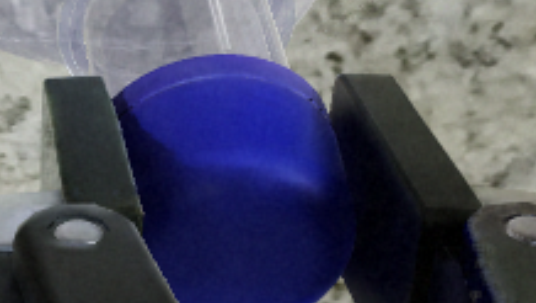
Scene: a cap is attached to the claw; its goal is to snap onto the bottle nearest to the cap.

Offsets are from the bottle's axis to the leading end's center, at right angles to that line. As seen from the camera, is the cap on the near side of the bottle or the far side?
far
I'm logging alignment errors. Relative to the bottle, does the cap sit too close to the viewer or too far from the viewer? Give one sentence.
It sits too far from the viewer.
